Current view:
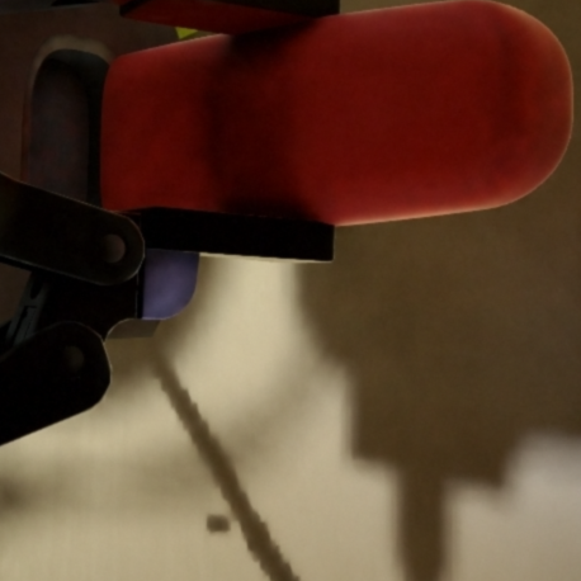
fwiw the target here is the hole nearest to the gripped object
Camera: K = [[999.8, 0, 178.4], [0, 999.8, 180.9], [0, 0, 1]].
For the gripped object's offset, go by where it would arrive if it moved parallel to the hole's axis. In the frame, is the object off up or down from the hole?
up
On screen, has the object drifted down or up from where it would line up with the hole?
Up
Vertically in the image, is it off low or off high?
High
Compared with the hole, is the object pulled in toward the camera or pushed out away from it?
Pushed out
